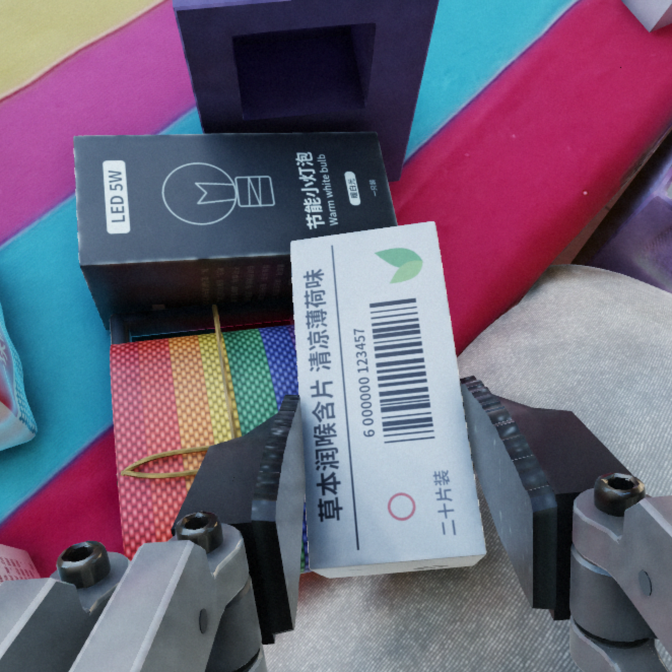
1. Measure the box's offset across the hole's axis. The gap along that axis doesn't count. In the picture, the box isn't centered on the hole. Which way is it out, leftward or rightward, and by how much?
Rightward, 6.8 mm
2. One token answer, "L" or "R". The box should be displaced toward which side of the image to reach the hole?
L
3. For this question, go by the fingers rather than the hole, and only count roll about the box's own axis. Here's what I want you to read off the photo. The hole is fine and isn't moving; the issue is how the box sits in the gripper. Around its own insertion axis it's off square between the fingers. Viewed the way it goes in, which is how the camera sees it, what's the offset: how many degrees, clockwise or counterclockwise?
3 degrees counterclockwise
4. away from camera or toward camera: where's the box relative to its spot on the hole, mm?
away from camera, 8.0 mm
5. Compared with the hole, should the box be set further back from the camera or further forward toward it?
Further forward
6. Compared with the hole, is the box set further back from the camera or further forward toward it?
Further back
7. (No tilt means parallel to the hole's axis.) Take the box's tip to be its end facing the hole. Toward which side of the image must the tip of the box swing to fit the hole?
Left
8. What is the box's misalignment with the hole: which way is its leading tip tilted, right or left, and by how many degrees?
Right, 4 degrees
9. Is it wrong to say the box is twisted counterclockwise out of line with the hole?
No
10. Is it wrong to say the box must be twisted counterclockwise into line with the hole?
Yes
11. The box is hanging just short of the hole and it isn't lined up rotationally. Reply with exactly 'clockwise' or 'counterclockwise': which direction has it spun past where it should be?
counterclockwise
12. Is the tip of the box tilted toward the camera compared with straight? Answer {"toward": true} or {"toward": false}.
{"toward": false}
